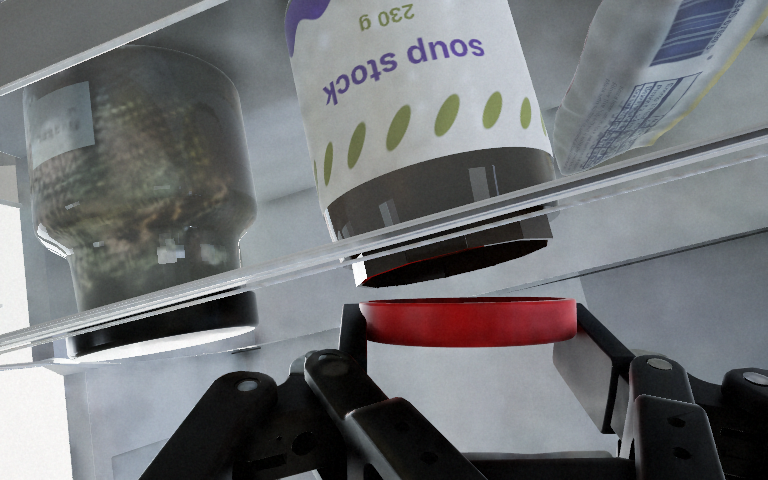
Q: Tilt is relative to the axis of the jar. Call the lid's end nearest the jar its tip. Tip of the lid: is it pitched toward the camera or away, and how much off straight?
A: Toward, 4°
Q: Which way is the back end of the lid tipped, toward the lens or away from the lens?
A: Away from the lens
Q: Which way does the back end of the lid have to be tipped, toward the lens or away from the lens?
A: Toward the lens
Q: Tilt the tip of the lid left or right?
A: Left
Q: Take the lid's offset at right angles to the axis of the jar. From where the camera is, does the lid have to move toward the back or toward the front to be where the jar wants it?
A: front
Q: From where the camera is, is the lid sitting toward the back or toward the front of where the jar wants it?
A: back
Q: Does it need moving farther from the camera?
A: No.
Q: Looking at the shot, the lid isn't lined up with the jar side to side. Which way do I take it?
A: Left
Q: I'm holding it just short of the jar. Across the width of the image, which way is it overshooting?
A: To the right.
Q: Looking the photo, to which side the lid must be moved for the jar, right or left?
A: Left
